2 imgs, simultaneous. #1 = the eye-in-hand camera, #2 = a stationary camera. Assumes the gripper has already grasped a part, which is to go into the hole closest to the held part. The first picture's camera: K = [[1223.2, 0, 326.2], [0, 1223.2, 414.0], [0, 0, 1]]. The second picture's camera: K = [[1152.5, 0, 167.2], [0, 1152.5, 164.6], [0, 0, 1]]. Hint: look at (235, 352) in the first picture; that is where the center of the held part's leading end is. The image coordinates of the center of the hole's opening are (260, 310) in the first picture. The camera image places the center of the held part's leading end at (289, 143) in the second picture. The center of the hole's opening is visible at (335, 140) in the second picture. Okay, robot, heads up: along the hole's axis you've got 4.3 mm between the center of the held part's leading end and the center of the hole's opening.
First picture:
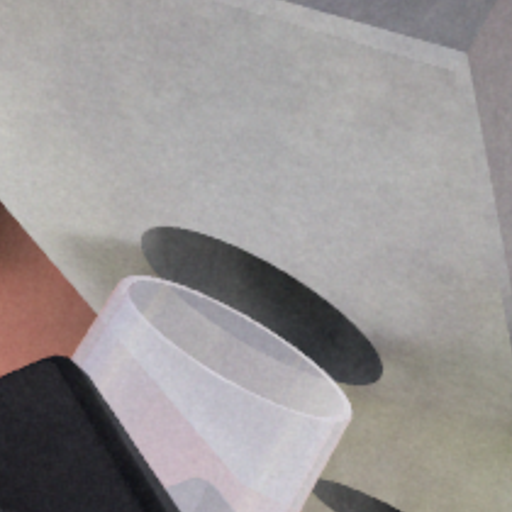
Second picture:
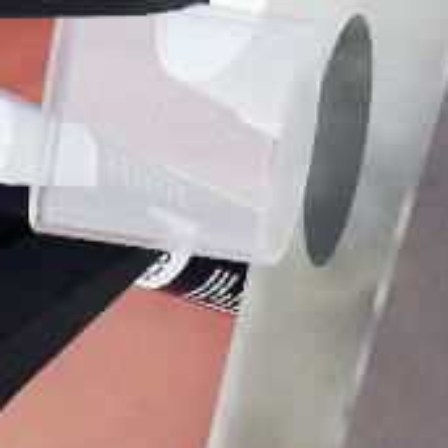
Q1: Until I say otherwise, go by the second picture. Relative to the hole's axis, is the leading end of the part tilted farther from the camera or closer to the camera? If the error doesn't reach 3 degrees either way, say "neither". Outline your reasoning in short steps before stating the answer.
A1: If it were straight, the part would be seen about 80° from end-on
It's seen about 80° from end-on
Its rear end leans 80 - 80 = 0°
Answer: neither
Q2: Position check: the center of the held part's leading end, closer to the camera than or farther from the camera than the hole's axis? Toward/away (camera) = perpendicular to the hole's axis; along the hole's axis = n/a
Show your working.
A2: The second picture: leading end at (289, 143), hole at (335, 140)
The first picture: leading end at (235, 352), hole at (260, 310)
Let g be the gap along the axis, d the offset away from the second picture's camera, and s the offset downward in the second picture
s ≈ 1.0 mm
In the second picture it looks 4.4 mm out along the axis: 0.98 g + 0.21 d = 4.4
In the first picture it looks 0.0 mm across the axis (right is positive): -0.65 d + 0.76 s = 0.0
Solving: g = 4.2 mm, d = 1.2 mm
Answer: farther
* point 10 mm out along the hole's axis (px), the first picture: (207, 400)
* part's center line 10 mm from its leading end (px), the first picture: (182, 442)
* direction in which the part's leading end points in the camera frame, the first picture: [0.47, -0.85, 0.24]
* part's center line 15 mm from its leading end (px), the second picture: (144, 121)
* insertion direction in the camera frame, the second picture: [0.99, 0.15, 0.07]
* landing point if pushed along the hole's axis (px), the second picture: (330, 150)
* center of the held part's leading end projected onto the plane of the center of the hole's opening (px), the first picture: (257, 314)
